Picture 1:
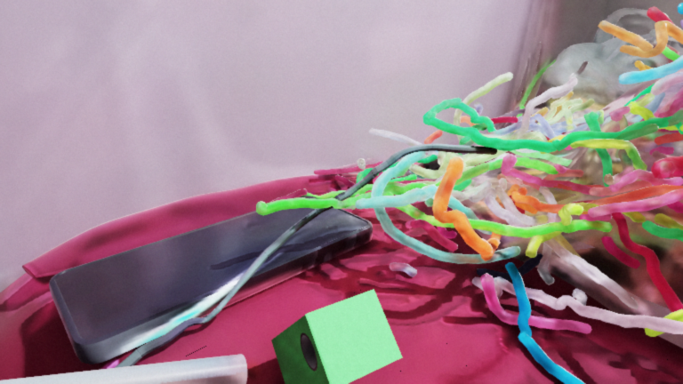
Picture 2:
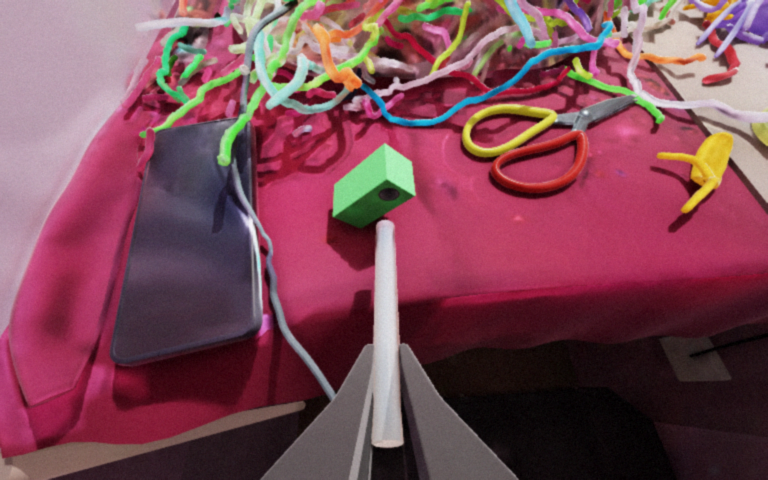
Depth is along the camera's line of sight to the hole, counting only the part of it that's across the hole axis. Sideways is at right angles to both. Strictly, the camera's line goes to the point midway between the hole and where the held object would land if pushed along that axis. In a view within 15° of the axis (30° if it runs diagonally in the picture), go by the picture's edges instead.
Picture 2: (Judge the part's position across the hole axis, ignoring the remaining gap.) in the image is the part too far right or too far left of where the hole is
too far left
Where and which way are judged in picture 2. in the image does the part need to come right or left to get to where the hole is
right
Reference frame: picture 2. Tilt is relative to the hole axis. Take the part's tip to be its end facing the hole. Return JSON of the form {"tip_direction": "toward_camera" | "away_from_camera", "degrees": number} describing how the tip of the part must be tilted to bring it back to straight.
{"tip_direction": "toward_camera", "degrees": 17}
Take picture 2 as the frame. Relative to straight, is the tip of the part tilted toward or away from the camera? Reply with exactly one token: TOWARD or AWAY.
AWAY
